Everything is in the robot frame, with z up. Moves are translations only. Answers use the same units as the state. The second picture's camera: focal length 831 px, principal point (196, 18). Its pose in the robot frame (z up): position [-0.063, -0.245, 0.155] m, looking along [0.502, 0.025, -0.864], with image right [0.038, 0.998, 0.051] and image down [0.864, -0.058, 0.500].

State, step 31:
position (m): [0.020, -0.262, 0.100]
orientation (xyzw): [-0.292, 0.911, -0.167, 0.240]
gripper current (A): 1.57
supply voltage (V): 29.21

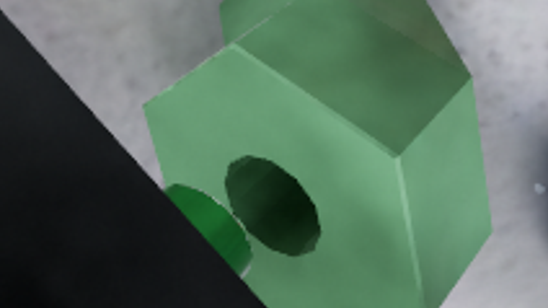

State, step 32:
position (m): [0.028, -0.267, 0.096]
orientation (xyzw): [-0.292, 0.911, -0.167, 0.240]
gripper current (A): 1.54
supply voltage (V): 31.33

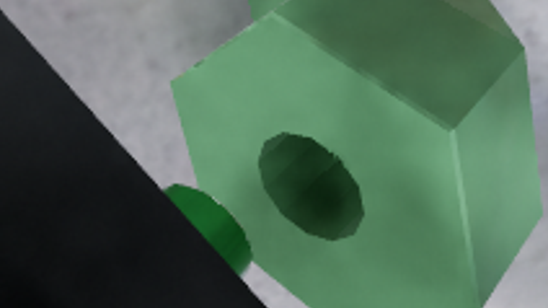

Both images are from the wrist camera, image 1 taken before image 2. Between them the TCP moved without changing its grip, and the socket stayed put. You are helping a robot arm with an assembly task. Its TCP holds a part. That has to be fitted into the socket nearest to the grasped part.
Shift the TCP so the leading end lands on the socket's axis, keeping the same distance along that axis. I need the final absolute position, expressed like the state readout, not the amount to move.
[0.031, -0.263, 0.100]
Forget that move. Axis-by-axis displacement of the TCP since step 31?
[0.008, -0.005, -0.004]
